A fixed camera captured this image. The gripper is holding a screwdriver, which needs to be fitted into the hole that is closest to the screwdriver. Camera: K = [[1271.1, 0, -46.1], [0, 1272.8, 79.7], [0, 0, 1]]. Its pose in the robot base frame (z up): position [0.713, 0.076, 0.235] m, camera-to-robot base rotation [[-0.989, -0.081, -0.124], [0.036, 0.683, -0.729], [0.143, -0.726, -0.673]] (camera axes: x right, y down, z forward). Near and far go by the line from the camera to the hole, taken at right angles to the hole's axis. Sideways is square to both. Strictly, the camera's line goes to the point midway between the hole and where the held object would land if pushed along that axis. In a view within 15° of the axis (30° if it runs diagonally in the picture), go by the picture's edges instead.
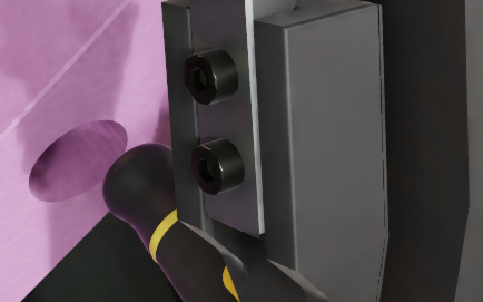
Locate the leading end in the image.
[131, 168]

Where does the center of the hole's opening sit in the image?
[78, 162]

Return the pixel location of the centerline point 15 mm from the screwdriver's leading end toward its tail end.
[190, 236]

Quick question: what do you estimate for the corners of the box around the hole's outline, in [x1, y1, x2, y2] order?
[28, 120, 127, 201]

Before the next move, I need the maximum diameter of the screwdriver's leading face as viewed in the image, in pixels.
82 px

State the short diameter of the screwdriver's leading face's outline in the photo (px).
45 px

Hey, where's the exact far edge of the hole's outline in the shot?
[96, 185]

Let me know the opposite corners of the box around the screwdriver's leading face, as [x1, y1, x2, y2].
[96, 136, 165, 199]

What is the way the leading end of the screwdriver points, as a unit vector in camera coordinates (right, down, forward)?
[-0.46, -0.59, 0.66]

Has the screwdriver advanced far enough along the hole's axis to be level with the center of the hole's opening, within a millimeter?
no

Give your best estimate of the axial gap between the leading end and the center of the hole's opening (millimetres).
11.1 mm

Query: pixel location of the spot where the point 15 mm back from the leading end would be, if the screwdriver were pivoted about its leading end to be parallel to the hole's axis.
[187, 242]

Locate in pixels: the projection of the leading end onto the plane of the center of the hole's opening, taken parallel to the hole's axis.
[93, 118]

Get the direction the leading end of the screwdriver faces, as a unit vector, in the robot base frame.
[0.42, -0.90, -0.08]

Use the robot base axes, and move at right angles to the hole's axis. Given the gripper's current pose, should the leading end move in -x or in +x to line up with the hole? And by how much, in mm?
+x, 0.3 mm

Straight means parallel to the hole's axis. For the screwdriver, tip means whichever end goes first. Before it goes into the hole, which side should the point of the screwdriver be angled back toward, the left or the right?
It should be angled back toward the right.

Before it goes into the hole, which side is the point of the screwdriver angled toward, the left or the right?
It's angled toward the left.

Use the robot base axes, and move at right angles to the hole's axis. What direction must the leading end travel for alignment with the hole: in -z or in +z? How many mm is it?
-z, 9.8 mm

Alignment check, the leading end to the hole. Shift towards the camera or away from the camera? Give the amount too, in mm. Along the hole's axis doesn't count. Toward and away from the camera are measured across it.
away, 7.8 mm

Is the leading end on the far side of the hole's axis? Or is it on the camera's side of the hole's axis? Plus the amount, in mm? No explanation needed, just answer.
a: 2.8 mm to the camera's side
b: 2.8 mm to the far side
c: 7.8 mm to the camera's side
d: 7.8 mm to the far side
c

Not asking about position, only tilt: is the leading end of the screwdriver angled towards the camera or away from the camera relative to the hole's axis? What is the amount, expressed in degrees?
away, 3 deg

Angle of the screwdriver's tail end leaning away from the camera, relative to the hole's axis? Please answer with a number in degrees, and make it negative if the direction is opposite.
-3

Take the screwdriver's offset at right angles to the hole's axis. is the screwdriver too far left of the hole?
no

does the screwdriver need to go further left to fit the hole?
yes

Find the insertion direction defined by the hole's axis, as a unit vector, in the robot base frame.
[0.41, -0.91, 0.00]

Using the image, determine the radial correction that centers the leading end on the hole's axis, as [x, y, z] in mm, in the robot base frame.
[0.3, 0.1, -9.8]
